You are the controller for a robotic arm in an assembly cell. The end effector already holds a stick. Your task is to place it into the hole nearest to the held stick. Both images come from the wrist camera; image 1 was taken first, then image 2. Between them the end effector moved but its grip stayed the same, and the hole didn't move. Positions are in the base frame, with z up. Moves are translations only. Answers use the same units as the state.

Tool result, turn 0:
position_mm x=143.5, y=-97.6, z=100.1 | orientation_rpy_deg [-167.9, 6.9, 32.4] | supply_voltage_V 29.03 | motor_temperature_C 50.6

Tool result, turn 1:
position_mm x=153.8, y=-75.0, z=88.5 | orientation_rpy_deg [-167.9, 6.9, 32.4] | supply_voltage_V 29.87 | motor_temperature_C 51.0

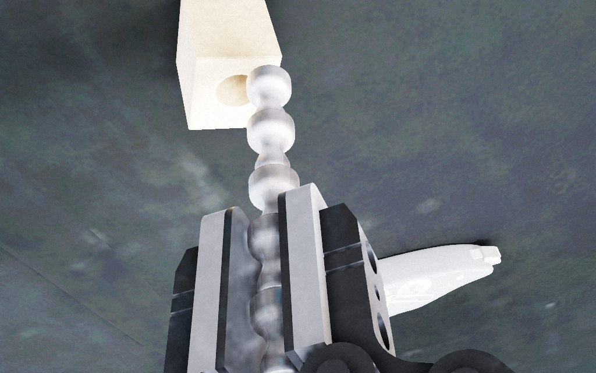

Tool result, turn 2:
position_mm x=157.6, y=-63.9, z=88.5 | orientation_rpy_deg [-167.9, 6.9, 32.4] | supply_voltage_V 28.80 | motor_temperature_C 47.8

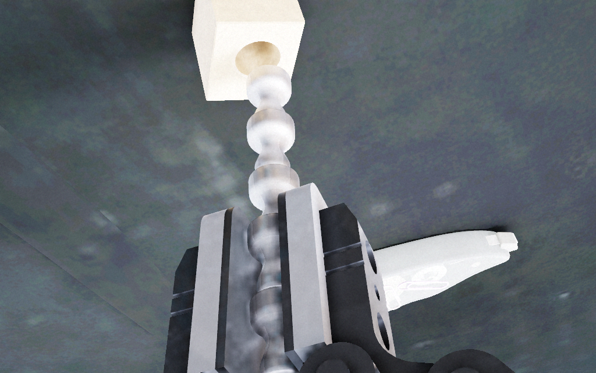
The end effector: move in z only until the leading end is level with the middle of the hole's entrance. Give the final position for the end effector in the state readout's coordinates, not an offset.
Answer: x=157.6, y=-63.9, z=78.6
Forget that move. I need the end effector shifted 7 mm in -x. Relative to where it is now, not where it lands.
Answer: x=-7.0, y=0.0, z=0.0
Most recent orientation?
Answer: [-167.9, 6.9, 32.4]
